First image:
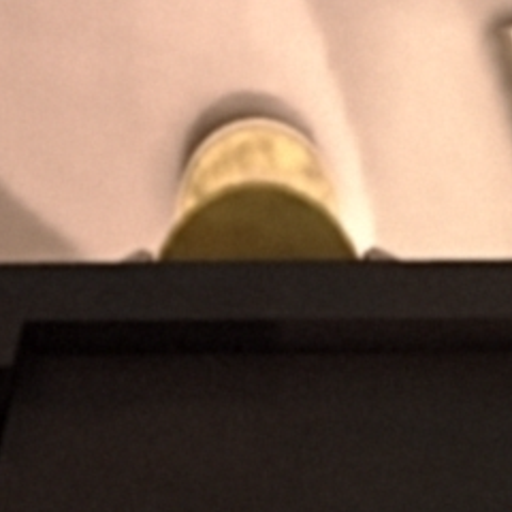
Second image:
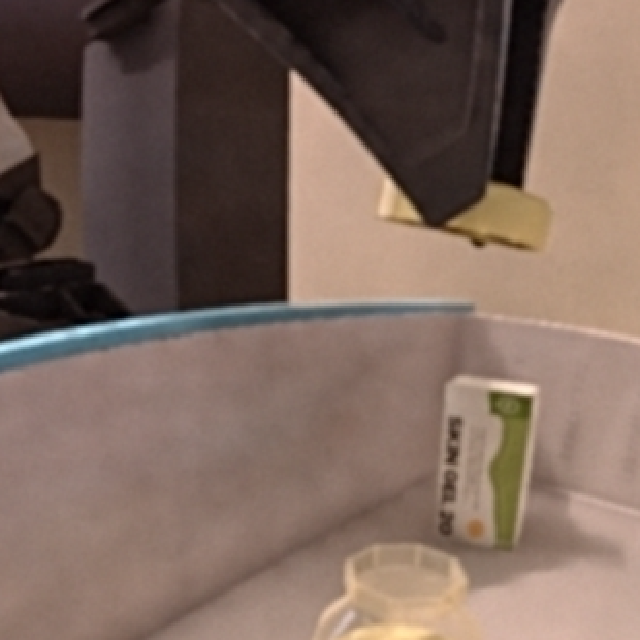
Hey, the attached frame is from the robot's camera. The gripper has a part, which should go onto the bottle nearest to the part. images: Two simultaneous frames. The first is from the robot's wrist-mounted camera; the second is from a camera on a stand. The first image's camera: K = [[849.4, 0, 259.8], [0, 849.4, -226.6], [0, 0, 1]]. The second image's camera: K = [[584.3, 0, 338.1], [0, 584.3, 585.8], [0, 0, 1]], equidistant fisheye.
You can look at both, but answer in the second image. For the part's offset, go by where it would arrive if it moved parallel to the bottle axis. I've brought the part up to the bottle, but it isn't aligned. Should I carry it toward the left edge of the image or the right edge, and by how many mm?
The left edge, 7.6 mm
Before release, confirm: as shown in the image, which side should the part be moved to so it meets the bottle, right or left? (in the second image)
Left
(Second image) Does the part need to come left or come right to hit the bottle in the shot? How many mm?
Left, 7.6 mm
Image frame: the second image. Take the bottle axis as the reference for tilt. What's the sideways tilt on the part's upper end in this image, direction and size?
Right, 8°
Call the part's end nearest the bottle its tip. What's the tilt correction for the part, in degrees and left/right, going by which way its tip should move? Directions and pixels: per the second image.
8° right
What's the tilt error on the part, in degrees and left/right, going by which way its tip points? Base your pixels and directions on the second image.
8° left
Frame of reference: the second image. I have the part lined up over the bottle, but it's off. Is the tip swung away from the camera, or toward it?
Away from the camera.
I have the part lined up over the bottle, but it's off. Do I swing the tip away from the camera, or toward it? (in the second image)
Toward the camera.
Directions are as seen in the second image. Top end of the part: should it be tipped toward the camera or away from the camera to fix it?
away
